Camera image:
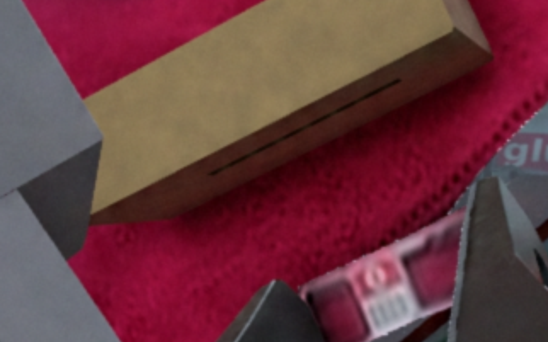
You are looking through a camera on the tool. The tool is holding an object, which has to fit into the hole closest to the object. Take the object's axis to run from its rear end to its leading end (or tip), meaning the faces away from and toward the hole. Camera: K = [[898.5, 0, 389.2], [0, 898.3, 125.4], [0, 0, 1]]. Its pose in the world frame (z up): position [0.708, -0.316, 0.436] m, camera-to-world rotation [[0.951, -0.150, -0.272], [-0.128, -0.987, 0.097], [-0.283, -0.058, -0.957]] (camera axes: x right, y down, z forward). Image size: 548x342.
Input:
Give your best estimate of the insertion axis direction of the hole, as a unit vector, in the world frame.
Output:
[-0.29, 0.96, 0.00]
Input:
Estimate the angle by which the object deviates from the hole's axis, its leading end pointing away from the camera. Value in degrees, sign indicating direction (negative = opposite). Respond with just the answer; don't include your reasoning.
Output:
-1
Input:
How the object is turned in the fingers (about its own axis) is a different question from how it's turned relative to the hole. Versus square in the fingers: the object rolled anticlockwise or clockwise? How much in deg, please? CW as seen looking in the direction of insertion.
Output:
0°
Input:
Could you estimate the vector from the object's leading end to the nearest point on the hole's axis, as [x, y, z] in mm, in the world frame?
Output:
[-8.4, -2.5, -3.8]
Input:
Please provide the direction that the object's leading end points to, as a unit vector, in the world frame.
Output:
[-0.30, 0.96, 0.02]
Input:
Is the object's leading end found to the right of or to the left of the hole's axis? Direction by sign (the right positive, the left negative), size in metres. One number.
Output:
0.007
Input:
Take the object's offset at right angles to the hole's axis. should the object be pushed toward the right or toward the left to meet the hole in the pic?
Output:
toward the left
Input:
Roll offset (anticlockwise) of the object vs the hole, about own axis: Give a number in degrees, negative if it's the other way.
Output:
4
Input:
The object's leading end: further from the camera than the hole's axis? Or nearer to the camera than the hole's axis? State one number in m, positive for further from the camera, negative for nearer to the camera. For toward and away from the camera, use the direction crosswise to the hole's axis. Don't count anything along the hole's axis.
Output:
-0.006
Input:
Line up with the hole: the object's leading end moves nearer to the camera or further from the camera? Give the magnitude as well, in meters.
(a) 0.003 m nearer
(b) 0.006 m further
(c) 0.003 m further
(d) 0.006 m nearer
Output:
b
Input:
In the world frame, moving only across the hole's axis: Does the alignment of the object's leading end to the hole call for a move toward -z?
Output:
Yes
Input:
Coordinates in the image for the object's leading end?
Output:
[390, 239]
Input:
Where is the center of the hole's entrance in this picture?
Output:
[302, 128]
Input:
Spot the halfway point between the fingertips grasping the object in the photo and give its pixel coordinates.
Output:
[389, 253]
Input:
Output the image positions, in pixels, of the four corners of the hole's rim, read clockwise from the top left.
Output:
[205, 175], [398, 78], [403, 80], [213, 175]
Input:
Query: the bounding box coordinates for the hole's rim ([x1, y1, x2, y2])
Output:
[205, 78, 403, 175]
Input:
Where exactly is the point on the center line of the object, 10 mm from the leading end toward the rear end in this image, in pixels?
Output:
[412, 290]
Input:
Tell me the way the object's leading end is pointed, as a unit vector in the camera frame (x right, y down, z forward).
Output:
[-0.41, -0.90, 0.15]
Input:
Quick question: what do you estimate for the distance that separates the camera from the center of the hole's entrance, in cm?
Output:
17.8 cm
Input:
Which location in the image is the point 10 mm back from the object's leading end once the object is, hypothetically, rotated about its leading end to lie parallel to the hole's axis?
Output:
[412, 290]
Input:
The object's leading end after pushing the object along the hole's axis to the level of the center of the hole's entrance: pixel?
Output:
[334, 107]
